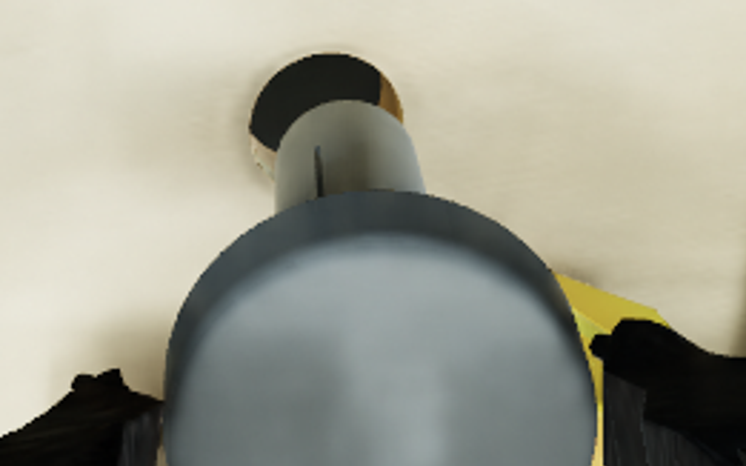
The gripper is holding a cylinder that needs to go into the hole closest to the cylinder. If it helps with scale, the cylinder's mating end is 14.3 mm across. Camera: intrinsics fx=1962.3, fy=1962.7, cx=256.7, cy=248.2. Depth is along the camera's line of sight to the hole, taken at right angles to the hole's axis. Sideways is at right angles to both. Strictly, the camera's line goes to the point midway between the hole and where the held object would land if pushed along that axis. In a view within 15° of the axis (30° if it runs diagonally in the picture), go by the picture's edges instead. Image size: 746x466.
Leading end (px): [346, 165]
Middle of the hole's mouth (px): [326, 126]
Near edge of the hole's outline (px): [295, 60]
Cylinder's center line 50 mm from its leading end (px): [377, 411]
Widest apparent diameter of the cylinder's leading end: 142 px
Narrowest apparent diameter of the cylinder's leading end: 131 px
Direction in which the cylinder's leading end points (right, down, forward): [-0.01, -0.41, 0.91]
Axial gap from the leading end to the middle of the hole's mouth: 11 mm
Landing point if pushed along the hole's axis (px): [327, 125]
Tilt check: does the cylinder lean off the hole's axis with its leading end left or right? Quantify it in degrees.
Right, 6.7°
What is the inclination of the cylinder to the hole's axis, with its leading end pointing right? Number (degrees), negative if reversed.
6.7
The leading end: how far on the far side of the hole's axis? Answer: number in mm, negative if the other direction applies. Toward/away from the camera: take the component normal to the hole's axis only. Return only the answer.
0
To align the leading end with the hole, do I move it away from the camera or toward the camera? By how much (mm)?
0 mm
